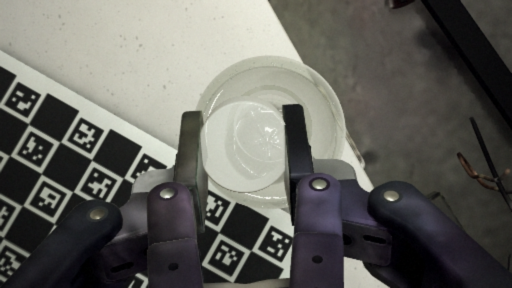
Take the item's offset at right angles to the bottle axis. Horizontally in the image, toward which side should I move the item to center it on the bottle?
The right.
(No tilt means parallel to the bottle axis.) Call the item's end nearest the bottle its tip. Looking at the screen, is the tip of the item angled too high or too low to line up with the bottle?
Too high
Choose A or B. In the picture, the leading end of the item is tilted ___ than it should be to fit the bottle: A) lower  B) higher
B
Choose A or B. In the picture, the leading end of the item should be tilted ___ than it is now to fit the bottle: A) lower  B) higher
A
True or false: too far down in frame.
True
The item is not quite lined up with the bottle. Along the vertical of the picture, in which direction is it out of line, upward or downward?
Downward
